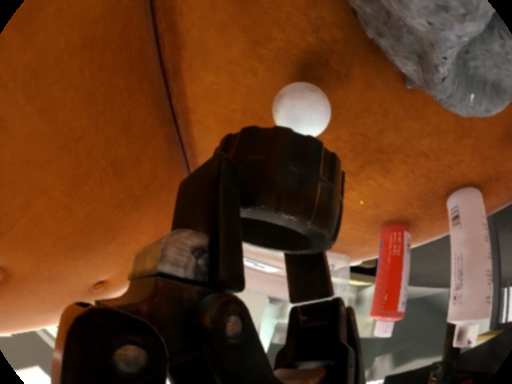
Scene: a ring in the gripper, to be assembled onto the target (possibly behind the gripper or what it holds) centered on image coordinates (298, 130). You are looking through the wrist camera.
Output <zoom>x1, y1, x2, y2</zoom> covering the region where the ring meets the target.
<zoom>160, 80, 400, 320</zoom>
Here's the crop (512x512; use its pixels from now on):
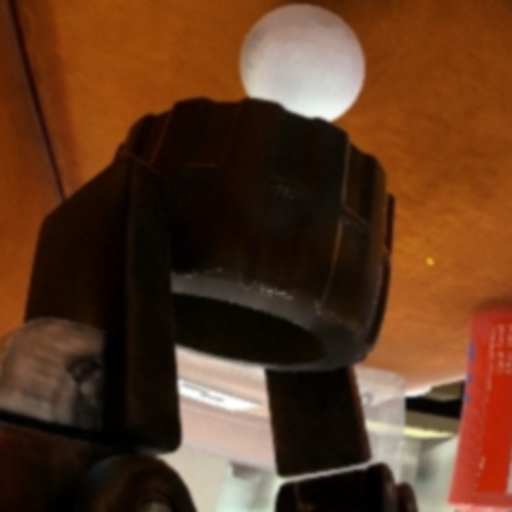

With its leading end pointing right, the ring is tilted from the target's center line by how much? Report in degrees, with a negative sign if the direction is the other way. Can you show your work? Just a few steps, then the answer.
Leading end at [252, 196]
30 mm back along its center line: [221, 326]
If it were straight, that would be at [221, 326]
The difference has a component of 0.8 px right
At about 5.24 px/mm, that's 0.8 / 5.24 = 0.2 mm
Its rear end leans asin(0.2 / 30) = 0° that way
Final answer: 0

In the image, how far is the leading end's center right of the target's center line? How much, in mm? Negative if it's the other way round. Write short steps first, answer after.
Leading end at [252, 196], target at [295, 107]
Gap along the axis ≈ 34.3 mm
Pushed straight on, it lands at [276, 91]
Its miss has a component of 22.1 px left
Scale that way ≈ 3.73 px/mm
Offset = 22.1 / 3.73 = 5.9 mm
Final answer: -5.9

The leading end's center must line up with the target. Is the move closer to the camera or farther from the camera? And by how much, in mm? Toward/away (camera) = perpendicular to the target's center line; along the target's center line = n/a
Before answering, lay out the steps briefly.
Leading end at [252, 196], target at [295, 107]
Gap along the axis ≈ 34.3 mm
Pushed straight on, it lands at [276, 91]
Its miss has a component of 12.2 px closer to the camera
Scale that way ≈ 2.64 px/mm
Offset = 12.2 / 2.64 = 4.6 mm
Final answer: Farther, 4.6 mm
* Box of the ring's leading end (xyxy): [118, 92, 395, 260]
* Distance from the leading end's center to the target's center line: 7.5 mm
